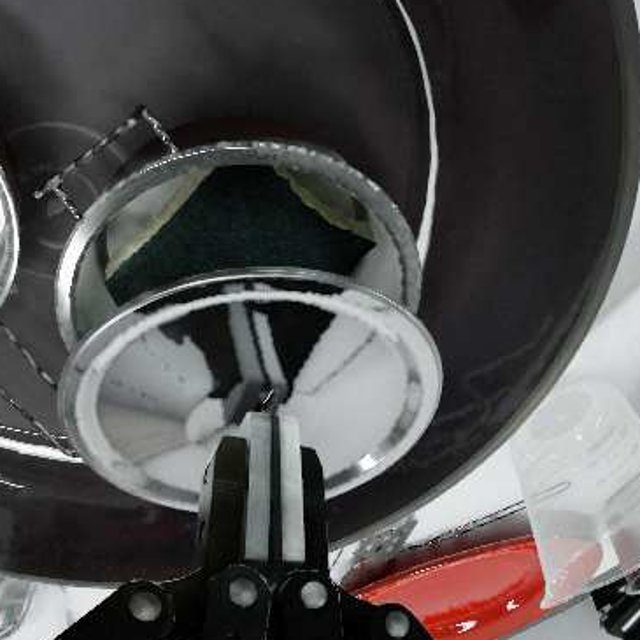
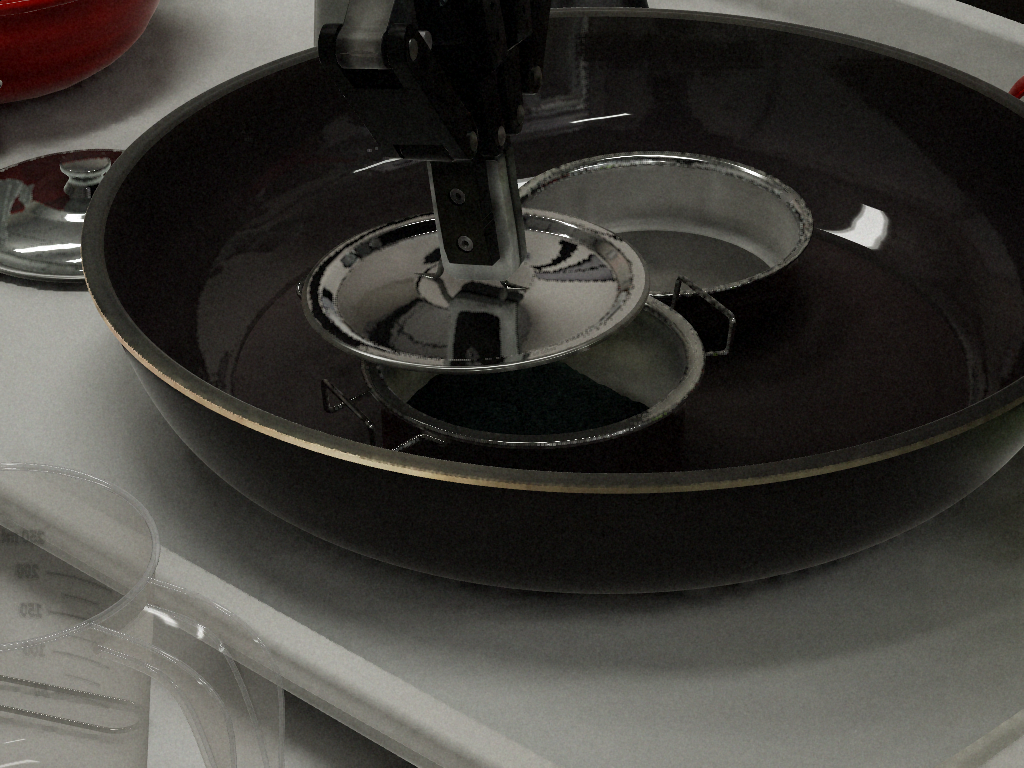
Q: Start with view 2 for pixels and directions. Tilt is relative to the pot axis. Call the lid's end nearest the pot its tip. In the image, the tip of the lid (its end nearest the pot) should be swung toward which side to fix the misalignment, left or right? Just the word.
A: left
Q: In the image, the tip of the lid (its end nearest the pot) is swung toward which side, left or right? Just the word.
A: right
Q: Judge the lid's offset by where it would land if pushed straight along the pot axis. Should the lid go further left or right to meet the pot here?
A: right
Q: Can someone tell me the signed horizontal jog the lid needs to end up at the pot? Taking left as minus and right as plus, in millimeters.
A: +16.0 mm
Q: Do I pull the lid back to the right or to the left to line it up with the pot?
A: right
